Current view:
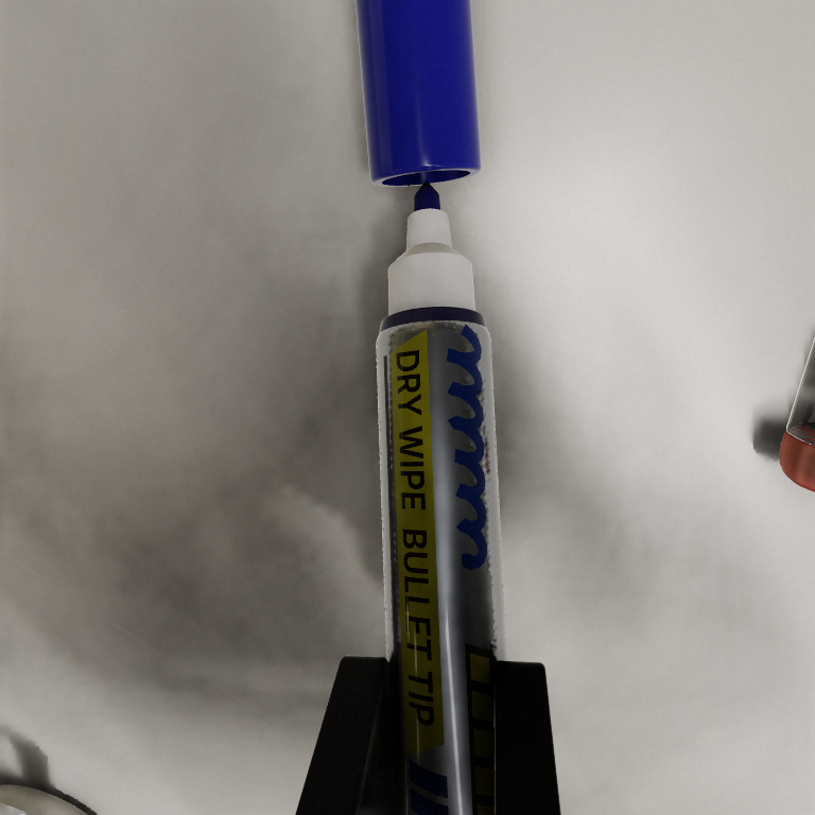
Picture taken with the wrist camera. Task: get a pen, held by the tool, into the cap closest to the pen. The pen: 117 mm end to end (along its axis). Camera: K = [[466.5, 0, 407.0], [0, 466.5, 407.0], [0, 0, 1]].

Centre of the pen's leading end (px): (426, 179)
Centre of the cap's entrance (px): (425, 178)
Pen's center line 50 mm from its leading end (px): (438, 468)
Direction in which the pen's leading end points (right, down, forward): [-0.04, -1.00, 0.07]
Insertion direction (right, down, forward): [-0.10, -0.94, -0.32]
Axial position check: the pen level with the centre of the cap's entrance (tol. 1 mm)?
Yes
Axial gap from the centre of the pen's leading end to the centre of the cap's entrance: 0 mm
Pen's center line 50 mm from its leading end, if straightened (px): (445, 442)
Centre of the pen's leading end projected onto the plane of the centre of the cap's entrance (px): (425, 178)
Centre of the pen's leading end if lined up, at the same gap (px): (425, 179)
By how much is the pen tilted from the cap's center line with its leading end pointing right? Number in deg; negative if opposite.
1.8
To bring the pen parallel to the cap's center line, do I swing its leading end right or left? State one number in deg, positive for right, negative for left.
-1.8
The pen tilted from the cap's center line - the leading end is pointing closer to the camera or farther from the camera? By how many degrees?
Farther, 23.4°
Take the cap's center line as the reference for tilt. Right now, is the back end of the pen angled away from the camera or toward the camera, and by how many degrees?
Toward the camera, 23.4 degrees
